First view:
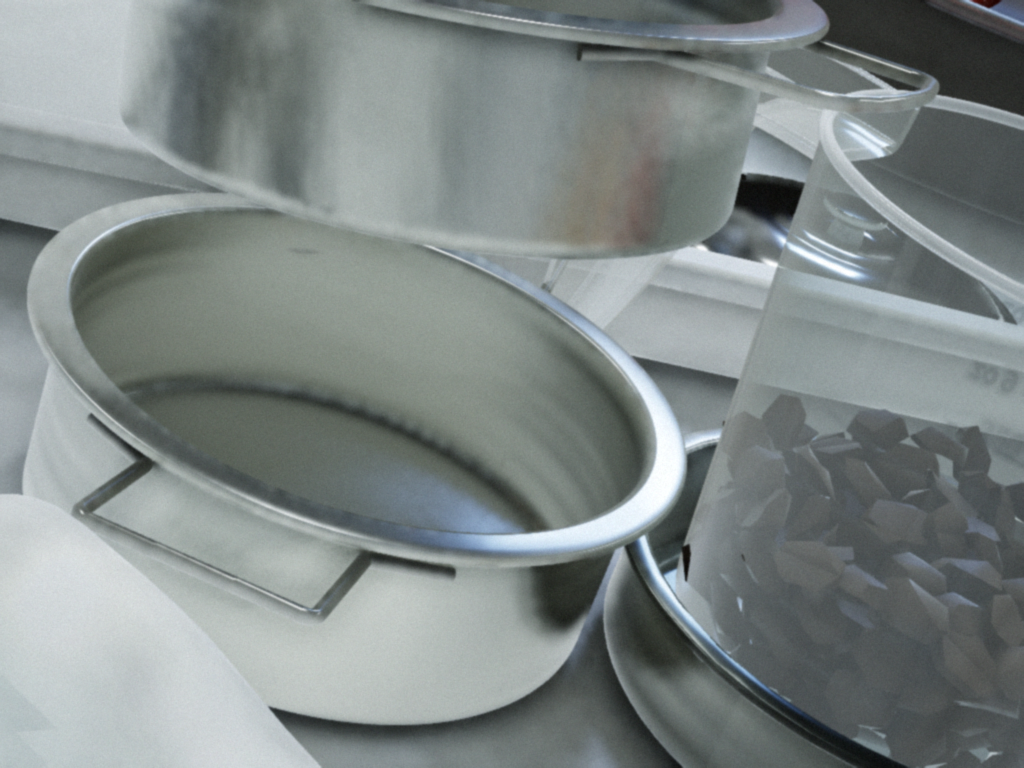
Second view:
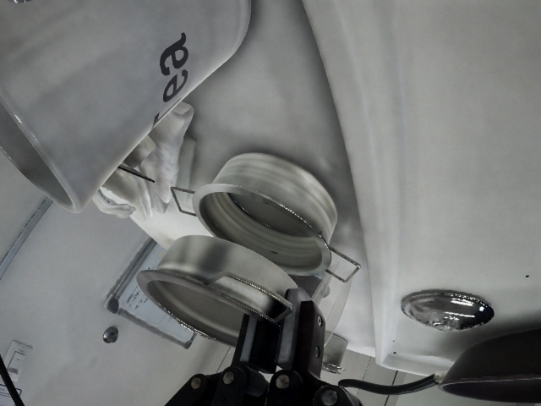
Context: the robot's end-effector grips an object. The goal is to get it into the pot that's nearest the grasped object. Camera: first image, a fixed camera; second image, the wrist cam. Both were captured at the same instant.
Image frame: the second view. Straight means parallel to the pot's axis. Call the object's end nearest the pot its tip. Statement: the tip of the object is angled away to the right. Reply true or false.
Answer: false
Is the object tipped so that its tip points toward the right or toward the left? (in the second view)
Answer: Its tip points toward the left.
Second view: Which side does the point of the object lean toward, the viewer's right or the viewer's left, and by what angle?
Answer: The viewer's left, 2.8°
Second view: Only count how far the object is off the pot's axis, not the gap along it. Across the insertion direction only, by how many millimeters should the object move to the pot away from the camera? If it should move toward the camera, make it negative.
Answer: +0.8 mm
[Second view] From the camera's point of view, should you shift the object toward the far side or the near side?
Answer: The far side
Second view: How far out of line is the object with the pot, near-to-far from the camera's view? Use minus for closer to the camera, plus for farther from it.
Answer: -0.8 mm
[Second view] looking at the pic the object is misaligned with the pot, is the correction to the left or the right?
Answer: to the right
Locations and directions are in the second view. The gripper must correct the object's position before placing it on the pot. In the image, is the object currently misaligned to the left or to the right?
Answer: To the left
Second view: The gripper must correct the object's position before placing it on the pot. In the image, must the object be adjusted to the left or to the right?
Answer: To the right
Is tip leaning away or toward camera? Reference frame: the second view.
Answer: away
